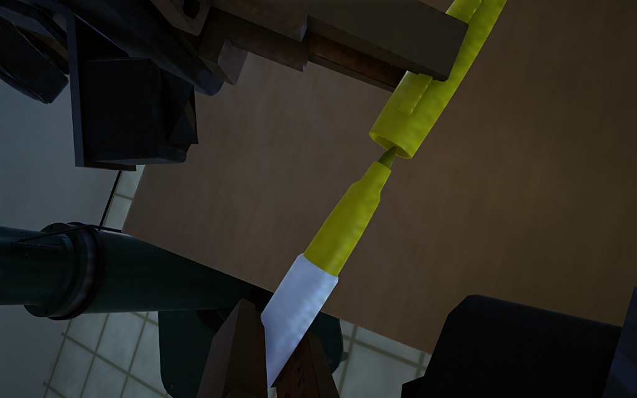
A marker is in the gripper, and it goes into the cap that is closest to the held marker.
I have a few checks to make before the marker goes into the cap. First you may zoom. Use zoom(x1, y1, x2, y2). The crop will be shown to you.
zoom(320, 120, 450, 250)
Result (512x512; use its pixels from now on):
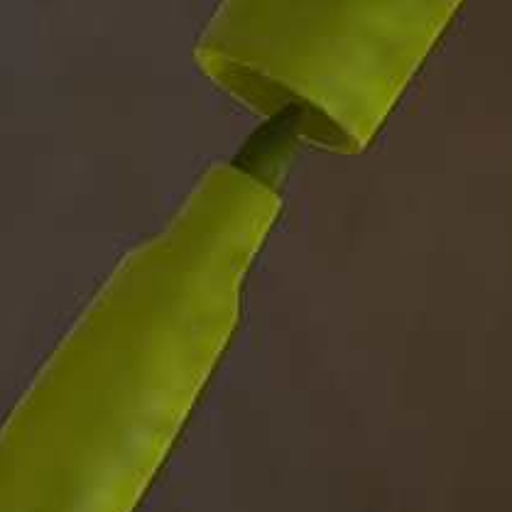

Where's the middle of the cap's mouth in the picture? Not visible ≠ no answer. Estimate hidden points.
[276, 102]

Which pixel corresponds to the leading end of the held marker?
[297, 105]

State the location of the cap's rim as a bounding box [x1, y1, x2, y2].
[203, 55, 350, 148]

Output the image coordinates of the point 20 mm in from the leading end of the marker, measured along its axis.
[133, 364]

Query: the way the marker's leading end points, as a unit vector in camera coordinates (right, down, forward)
[0.54, -0.84, 0.02]

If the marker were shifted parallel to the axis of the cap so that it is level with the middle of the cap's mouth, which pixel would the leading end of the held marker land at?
[298, 103]

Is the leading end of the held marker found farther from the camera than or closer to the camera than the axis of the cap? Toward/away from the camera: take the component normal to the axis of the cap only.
closer

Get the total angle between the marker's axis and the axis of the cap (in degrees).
2
